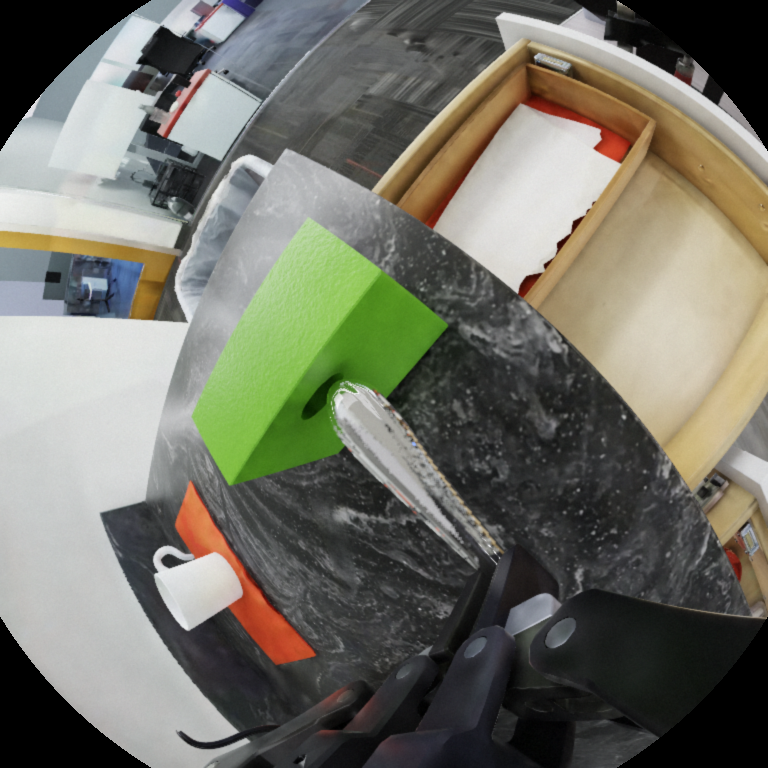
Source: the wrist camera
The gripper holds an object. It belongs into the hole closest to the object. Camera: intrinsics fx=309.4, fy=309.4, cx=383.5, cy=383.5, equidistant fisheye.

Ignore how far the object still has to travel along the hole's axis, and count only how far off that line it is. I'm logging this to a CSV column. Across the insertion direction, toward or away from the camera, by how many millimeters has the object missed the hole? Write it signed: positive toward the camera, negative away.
7
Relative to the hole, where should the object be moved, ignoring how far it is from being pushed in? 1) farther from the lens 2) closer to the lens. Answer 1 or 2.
1
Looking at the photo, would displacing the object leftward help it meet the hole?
Yes
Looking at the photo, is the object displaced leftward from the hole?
No
